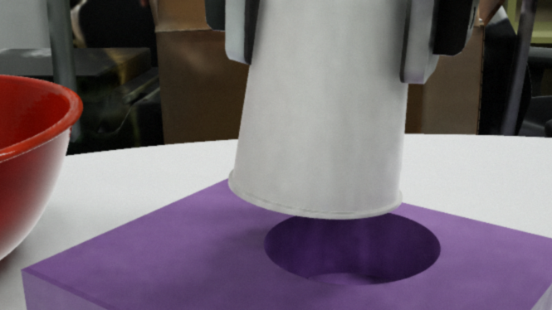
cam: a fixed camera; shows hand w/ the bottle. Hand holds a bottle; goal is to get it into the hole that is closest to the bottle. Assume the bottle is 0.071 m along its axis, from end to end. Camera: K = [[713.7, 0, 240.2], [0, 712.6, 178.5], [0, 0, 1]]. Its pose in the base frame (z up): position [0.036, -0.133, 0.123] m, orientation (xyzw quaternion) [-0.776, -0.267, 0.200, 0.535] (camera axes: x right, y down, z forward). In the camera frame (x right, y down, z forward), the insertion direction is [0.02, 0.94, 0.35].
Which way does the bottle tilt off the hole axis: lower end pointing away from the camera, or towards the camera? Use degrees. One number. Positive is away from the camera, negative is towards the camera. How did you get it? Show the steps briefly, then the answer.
Lower end at x=314, y=191
30 mm back along its center line: x=326, y=79
If it were straight, that would be at x=315, y=80
The difference has a component of 1.7 px away from the camera
At about 0.87 px/mm, that's 1.7 / 0.87 = 2.0 mm
Its top leans asin(2.0 / 30) = 4° that way, so its lower end points towards the camera
So: -4
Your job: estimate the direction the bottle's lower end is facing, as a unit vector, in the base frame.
[-0.04, -0.10, -0.99]
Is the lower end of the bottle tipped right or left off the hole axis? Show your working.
Lower end at x=314, y=191
30 mm back along its center line: x=326, y=79
If it were straight, that would be at x=315, y=80
The difference has a component of 10.8 px right
At about 4.01 px/mm, that's 10.8 / 4.01 = 2.7 mm
Its top leans asin(2.7 / 30) = 5° that way, so its lower end points left
So: left
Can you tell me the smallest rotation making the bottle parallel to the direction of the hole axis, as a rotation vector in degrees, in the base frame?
[6, -2, 0]
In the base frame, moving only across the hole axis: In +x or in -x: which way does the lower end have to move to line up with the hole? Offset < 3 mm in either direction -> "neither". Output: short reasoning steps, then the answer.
Move right ≈ 10.0 mm, along [0.85, 0.52, 0.00]
Move away from the camera ≈ 2.0 mm, along [-0.52, 0.85, 0.00]
x: 10.0 × 0.85 + 2.0 × -0.52 = 7.5 mm
So: +x
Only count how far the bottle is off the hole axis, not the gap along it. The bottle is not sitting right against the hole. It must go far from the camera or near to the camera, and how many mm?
Far from the camera, by 2.0 mm.
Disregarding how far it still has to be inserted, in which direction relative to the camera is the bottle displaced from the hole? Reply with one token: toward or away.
toward
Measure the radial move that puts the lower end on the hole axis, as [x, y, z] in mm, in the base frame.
[7.5, 6.9, 0.0]
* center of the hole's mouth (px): x=350, y=242
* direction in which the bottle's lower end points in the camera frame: [-0.07, 0.95, 0.29]
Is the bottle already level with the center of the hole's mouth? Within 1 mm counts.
no
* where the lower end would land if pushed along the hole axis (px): x=313, y=244
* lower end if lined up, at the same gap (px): x=352, y=190
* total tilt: 6°
